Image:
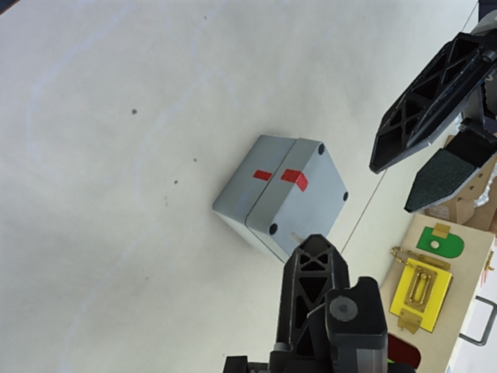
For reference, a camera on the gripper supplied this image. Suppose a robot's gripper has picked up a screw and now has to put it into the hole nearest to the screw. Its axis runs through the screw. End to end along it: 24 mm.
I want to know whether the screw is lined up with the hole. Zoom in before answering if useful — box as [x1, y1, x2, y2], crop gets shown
[220, 170, 320, 270]
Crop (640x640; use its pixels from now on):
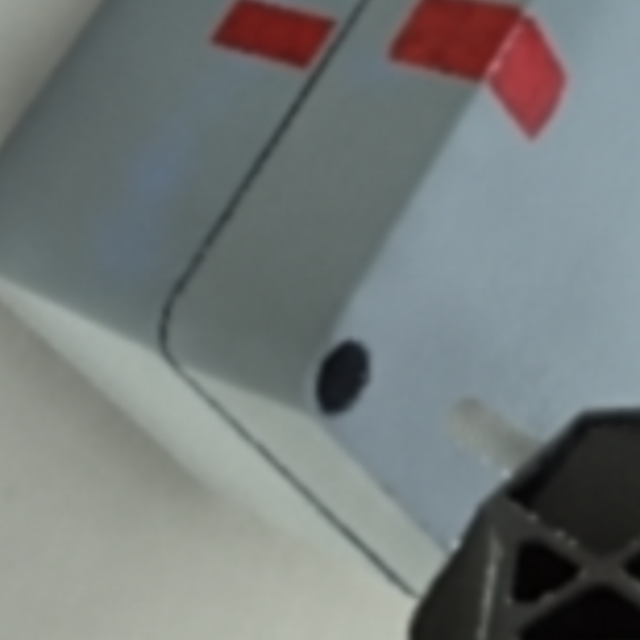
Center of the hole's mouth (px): (344, 377)

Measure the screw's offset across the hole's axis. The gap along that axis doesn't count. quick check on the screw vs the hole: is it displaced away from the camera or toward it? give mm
toward the camera, 9.6 mm
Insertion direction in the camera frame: [-0.70, -0.22, 0.68]
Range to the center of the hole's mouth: 20.5 cm

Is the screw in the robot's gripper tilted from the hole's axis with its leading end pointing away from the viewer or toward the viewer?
Away
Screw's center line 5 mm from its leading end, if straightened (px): (503, 434)

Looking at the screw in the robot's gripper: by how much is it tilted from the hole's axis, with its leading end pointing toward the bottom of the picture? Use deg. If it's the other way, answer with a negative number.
-8

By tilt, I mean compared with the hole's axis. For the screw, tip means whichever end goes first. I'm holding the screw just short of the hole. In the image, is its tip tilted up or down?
Up
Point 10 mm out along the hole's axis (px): (420, 410)
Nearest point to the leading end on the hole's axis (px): (507, 446)
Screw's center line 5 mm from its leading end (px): (495, 439)
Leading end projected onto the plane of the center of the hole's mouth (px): (294, 346)
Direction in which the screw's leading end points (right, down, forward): [-0.54, -0.31, 0.78]
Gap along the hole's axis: 20.5 mm
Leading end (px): (459, 415)
